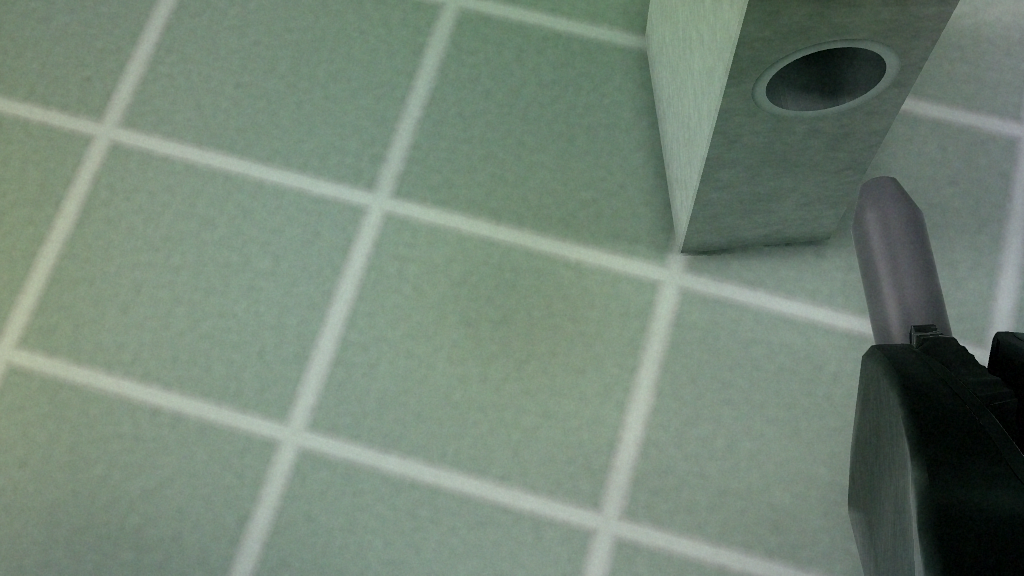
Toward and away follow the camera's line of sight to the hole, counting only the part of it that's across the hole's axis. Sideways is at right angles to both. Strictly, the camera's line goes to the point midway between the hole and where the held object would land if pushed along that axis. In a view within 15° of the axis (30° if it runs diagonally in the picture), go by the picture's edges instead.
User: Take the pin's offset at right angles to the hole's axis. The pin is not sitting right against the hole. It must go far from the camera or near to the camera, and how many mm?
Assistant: Near to the camera, by 3.4 mm.
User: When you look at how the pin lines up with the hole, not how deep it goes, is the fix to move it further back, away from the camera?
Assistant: No
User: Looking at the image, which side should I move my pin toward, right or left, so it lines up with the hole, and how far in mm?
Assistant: Left, 3.2 mm
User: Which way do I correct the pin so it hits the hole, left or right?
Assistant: left
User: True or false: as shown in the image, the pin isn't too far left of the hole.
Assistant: True
